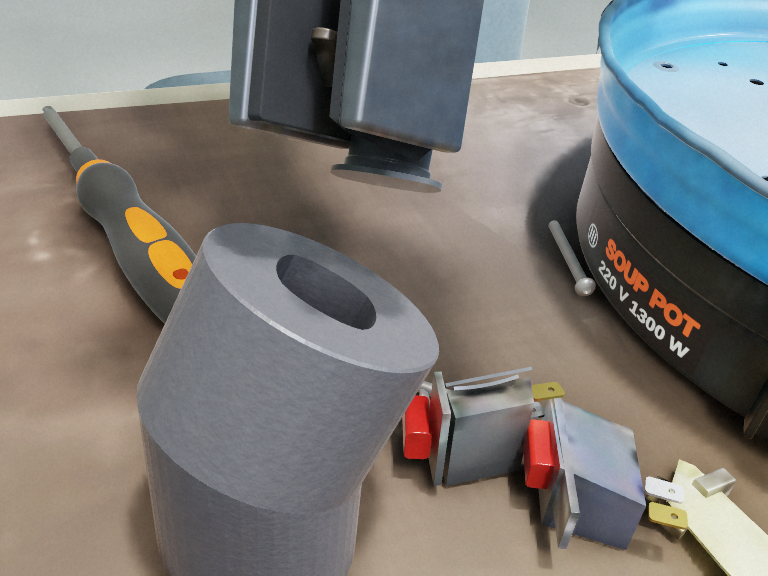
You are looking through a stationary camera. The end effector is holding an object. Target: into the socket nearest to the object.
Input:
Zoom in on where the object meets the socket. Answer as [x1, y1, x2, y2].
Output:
[170, 60, 540, 430]
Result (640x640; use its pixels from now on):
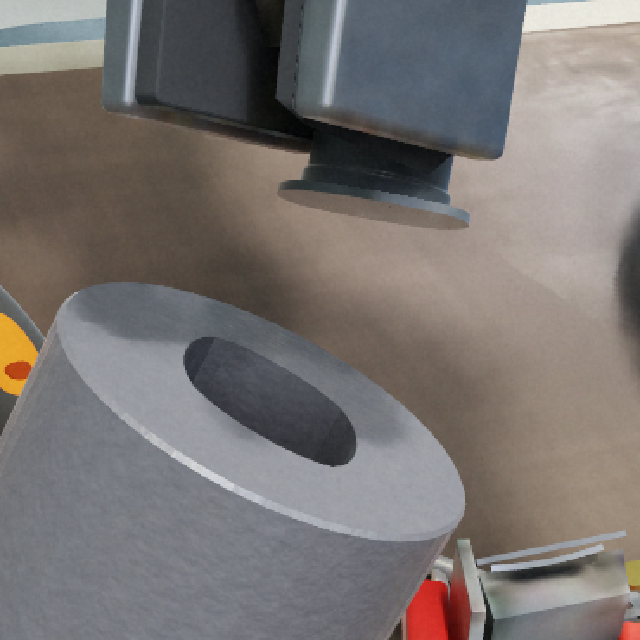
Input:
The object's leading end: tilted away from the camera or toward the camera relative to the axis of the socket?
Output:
toward
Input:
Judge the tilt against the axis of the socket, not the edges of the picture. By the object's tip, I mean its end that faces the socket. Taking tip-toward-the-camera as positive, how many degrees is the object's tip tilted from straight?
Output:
18 degrees
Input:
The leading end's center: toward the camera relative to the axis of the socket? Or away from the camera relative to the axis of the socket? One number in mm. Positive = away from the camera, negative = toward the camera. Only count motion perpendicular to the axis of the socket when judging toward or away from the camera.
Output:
0
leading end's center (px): (371, 210)
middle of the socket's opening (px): (271, 398)
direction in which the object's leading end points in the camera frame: [-0.19, 0.98, 0.03]
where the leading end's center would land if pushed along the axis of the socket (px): (271, 397)
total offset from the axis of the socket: 0 mm
